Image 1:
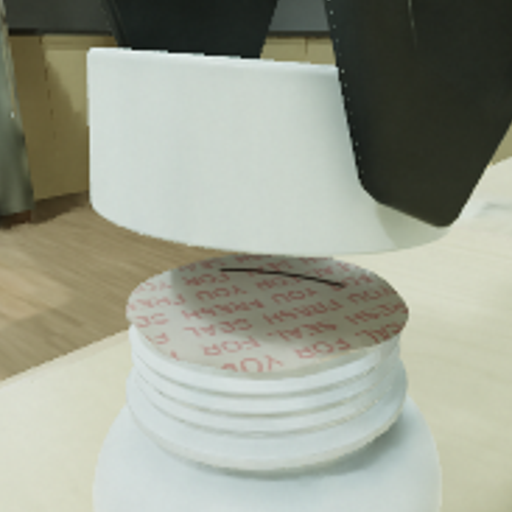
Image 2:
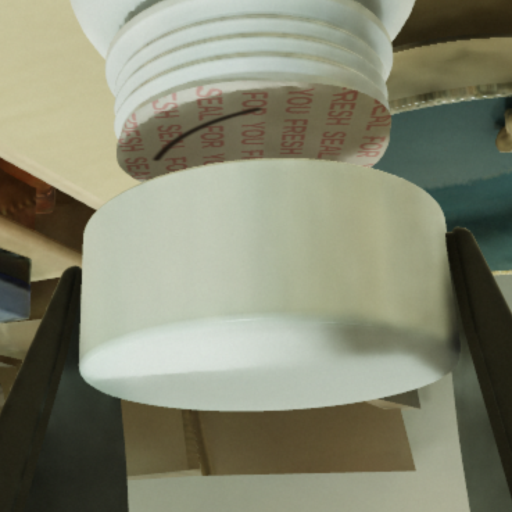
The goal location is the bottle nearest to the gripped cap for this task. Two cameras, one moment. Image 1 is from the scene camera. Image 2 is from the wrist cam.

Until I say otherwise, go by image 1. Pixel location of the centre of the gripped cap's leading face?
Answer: (276, 203)

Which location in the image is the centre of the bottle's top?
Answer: (265, 298)

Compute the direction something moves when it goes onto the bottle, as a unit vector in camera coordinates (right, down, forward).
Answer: [-0.01, 0.94, 0.35]

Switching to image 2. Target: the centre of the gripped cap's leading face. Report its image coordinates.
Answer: (263, 241)

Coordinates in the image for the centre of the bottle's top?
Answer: (255, 153)

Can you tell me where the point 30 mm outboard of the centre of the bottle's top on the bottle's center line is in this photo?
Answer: (267, 381)

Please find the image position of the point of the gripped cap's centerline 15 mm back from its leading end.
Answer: (268, 359)

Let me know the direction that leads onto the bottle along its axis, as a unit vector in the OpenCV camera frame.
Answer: [-0.04, -0.95, 0.32]

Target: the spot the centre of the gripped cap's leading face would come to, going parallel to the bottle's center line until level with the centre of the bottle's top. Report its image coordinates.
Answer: (257, 147)

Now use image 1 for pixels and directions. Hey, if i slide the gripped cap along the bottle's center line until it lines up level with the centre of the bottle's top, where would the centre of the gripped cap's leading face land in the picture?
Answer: (277, 296)

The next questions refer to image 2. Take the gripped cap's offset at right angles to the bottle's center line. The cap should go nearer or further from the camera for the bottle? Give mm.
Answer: Further, 1.7 mm.

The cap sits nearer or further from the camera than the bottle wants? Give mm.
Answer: Nearer, 1.7 mm.

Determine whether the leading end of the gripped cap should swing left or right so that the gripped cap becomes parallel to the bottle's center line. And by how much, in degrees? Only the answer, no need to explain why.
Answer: 0°

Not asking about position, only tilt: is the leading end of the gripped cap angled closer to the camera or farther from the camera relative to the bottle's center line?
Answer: Farther

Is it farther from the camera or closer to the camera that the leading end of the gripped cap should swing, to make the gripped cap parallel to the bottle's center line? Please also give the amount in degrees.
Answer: Closer, 5°
